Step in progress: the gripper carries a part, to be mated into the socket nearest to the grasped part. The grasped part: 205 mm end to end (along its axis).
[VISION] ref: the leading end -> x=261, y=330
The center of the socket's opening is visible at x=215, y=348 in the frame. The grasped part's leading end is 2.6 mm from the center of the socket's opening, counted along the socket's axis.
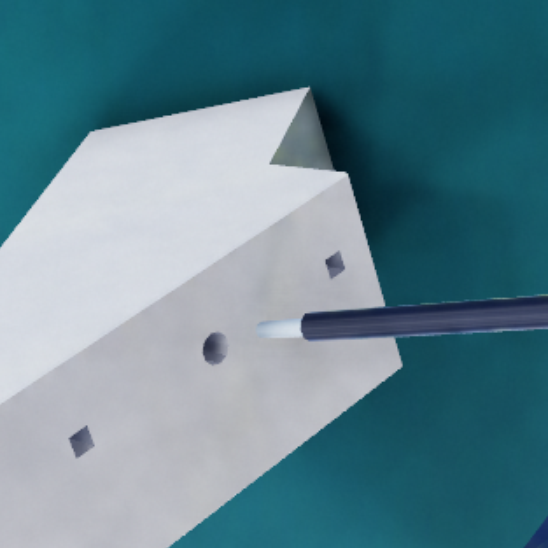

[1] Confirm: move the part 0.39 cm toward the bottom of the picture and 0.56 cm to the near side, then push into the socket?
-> Not yet. Swing the part's tail end 10 deg toward the bottom of the picture, pivoting on its leading end. Then make that move, and slide it straight in.
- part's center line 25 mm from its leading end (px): x=389, y=321
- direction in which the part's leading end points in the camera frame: [-0.70, 0.04, 0.72]
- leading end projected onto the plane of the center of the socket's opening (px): x=249, y=327
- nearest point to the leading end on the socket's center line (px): x=227, y=351
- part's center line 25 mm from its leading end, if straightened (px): x=388, y=355
